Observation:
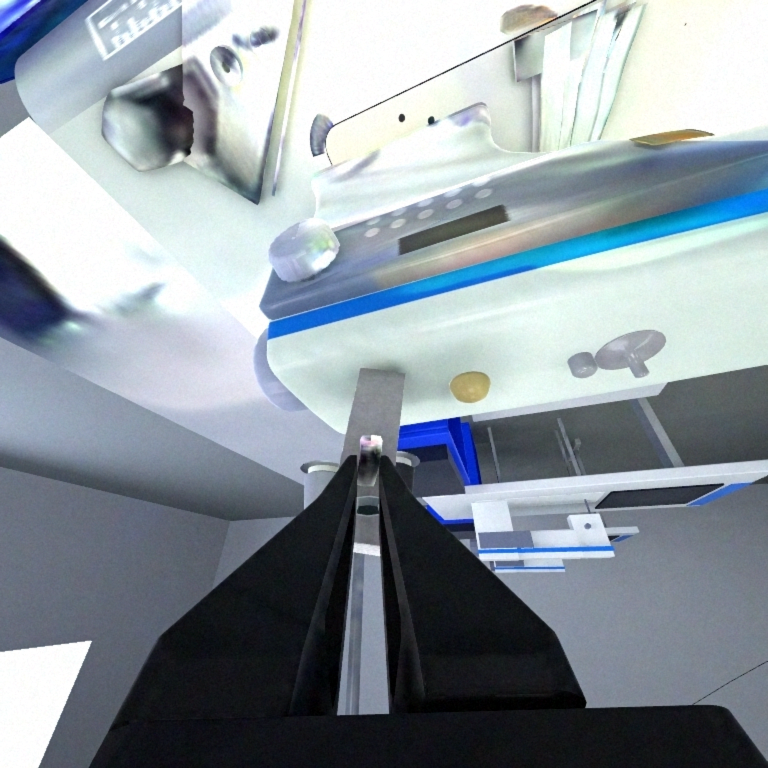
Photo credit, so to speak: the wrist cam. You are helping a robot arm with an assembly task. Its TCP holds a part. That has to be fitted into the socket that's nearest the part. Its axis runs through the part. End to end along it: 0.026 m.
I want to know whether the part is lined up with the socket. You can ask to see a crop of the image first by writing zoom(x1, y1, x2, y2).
zoom(310, 430, 430, 550)
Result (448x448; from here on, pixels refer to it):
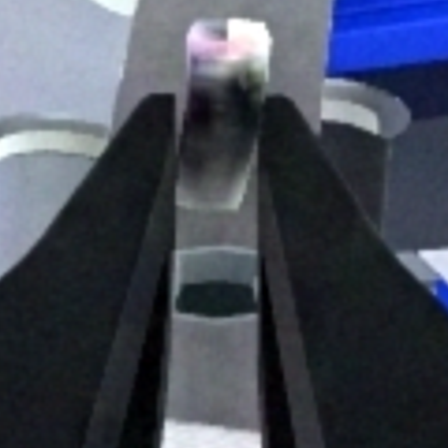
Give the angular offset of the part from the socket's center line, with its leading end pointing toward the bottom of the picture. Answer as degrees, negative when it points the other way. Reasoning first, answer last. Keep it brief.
Leading end at [208, 191]
20 mm back along its center line: [223, 78]
If it were straight, that would be at [212, 127]
The difference has a component of 51.2 px toward the top of the picture
At about 10.42 px/mm, that's 51.2 / 10.42 = 4.9 mm
Its rear end leans asin(4.9 / 20) = 14° that way, so its leading end points toward the bottom of the picture
Final answer: +14
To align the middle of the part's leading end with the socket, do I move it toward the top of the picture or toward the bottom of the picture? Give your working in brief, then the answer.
Leading end at [208, 191], socket at [219, 283]
Gap along the axis ≈ 15.6 mm
Pushed straight in, it lands at [205, 229]
Its miss has a component of 53.7 px toward the top of the picture
Scale that way ≈ 8.99 px/mm
Offset = 53.7 / 8.99 = 6.0 mm
Final answer: Down
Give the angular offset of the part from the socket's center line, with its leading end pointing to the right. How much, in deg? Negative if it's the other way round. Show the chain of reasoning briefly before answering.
Leading end at [208, 191]
20 mm back along its center line: [223, 78]
If it were straight, that would be at [212, 127]
The difference has a component of 9.8 px to the right
At about 10.8 px/mm, that's 9.8 / 10.8 = 0.9 mm
Its rear end leans asin(0.9 / 20) = 3° that way, so its leading end points to the left
Final answer: -3
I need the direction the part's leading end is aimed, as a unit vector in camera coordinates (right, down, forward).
[-0.11, 0.74, 0.66]
